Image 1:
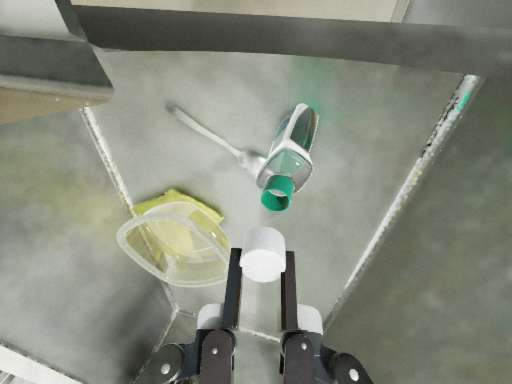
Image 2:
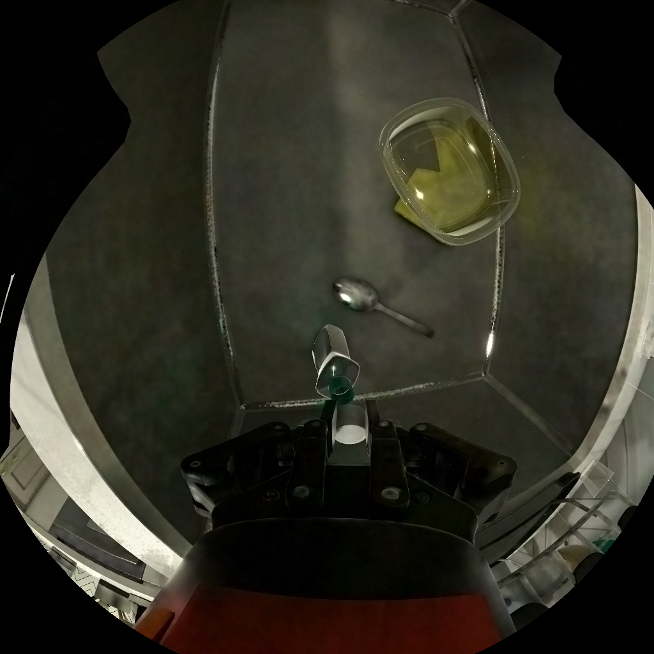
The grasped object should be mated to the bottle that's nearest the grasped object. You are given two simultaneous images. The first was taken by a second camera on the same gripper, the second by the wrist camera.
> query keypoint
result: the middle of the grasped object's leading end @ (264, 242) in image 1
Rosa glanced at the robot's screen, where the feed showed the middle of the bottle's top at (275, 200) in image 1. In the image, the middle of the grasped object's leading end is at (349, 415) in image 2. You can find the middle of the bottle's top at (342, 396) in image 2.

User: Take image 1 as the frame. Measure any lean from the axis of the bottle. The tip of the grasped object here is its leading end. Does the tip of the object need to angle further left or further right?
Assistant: Further right
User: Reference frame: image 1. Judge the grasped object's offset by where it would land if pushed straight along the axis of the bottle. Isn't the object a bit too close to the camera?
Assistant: No
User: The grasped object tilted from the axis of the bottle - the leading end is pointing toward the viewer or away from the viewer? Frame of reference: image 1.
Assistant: away
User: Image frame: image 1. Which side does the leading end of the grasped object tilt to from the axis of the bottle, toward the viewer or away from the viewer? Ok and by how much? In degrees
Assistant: away, 12°
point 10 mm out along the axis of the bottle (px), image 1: (272, 211)
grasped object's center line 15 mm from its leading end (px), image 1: (262, 262)
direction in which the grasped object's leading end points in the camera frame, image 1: [0.09, -0.49, 0.87]
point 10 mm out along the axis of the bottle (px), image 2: (344, 402)
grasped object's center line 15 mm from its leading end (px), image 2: (350, 431)
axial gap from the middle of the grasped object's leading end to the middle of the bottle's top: 3.14 cm
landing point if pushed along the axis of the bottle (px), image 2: (342, 391)
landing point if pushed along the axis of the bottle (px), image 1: (274, 205)
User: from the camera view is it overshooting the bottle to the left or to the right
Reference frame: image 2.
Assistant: to the right
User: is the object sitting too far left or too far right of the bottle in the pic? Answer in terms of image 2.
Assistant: too far right
